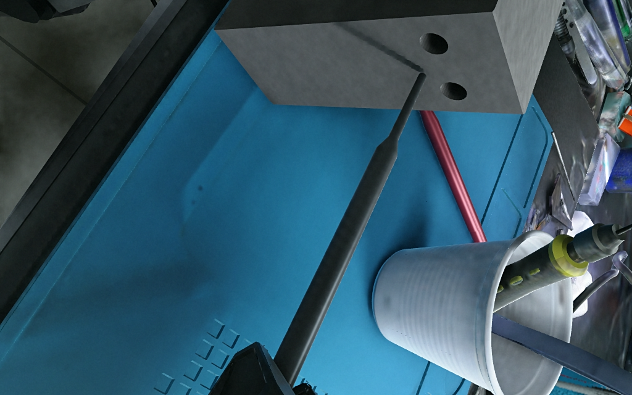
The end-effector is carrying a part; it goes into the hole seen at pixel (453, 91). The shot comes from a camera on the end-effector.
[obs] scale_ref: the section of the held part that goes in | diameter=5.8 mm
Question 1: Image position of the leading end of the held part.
[422, 76]
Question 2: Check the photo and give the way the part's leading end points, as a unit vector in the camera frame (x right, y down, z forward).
[0.39, -0.72, 0.58]
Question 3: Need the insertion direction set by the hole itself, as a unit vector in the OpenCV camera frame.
[0.40, -0.84, 0.37]
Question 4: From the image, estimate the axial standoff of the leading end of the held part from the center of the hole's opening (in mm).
1.7 mm
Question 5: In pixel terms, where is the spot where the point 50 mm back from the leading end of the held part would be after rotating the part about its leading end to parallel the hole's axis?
[357, 224]
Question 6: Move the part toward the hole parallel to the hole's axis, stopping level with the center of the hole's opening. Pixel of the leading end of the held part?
[424, 71]
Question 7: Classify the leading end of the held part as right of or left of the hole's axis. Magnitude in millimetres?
Left, 10.0 mm
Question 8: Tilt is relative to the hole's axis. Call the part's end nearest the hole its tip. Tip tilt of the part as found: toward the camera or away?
As found, the tip is tilted 14° away from the camera.
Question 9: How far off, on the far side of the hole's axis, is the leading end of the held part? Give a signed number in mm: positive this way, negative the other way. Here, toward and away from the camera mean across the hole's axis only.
-3.8
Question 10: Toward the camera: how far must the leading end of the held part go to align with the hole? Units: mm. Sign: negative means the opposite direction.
-3.8
